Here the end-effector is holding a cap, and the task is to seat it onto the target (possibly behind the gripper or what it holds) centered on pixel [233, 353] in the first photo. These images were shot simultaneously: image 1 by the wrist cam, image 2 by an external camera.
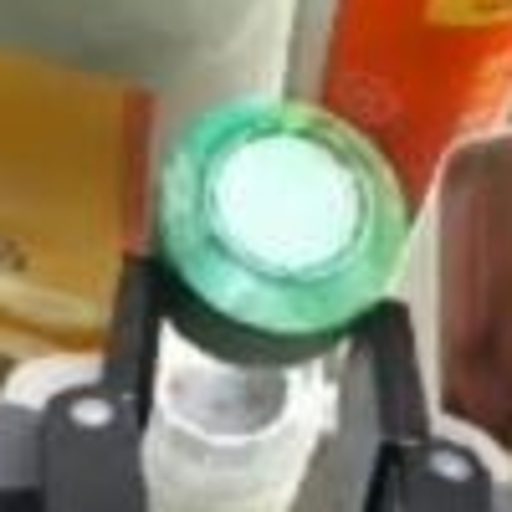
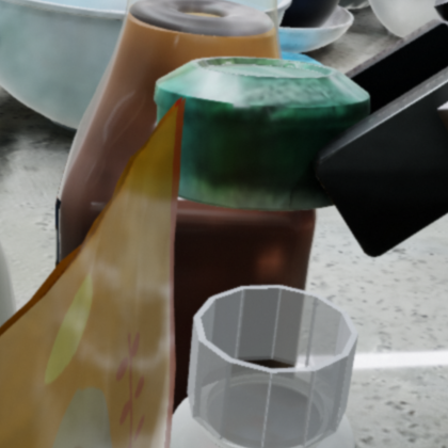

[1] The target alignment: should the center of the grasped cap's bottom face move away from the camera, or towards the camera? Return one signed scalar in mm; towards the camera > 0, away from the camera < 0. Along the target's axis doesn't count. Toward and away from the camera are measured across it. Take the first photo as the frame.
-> 7
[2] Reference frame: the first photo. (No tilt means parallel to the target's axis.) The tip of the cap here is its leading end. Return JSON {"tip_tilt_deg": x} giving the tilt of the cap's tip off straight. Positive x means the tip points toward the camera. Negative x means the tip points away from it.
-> {"tip_tilt_deg": 3}
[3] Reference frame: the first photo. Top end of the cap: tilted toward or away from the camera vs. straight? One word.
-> away
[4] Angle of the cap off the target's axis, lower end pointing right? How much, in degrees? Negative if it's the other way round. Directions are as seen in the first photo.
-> -8
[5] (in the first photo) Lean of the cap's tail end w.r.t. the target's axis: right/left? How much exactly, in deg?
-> right, 8°
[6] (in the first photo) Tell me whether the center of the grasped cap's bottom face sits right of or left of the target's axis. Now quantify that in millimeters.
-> right, 2 mm
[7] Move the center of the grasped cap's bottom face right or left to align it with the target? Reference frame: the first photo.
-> left
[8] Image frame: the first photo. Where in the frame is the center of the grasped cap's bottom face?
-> (259, 258)
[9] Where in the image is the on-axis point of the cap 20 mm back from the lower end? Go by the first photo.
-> (286, 205)
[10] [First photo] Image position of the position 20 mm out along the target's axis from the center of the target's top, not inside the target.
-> (239, 315)
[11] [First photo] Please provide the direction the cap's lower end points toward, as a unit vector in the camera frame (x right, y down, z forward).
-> [-0.25, 0.57, 0.78]
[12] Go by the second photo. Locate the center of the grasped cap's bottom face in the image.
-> (259, 184)
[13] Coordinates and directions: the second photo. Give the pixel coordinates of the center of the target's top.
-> (276, 325)
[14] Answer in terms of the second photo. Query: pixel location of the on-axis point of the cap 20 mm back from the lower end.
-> (264, 82)
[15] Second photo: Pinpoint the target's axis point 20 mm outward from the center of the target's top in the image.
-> (287, 237)
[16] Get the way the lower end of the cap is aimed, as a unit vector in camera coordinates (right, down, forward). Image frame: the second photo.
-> [-0.07, 0.97, 0.24]
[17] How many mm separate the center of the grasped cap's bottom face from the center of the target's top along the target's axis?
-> 30 mm
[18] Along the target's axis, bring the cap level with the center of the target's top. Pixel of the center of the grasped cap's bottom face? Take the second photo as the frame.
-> (244, 318)
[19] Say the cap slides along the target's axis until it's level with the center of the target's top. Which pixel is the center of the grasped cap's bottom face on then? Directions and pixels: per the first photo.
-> (249, 321)
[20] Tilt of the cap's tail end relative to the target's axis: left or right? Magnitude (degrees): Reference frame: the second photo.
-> left, 4°
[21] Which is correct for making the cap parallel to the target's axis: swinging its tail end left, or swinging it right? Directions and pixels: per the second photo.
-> right
